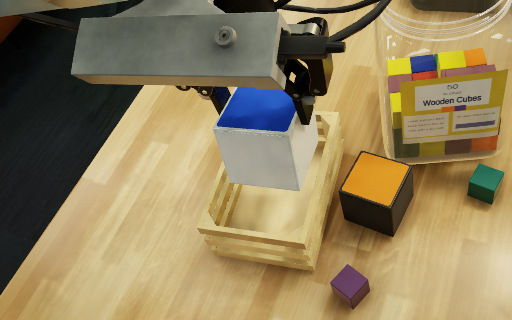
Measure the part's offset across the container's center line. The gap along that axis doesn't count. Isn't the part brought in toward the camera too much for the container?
Yes
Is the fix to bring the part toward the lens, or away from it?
Away from the lens, 10.6 mm.
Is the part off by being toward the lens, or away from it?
Toward the lens, 10.6 mm.
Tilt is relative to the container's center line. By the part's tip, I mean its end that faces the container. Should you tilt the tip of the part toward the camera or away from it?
away
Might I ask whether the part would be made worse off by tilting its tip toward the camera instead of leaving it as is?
Yes
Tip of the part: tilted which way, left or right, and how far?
5° to the left
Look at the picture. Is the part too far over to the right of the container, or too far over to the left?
right
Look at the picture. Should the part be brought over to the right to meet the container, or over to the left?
left
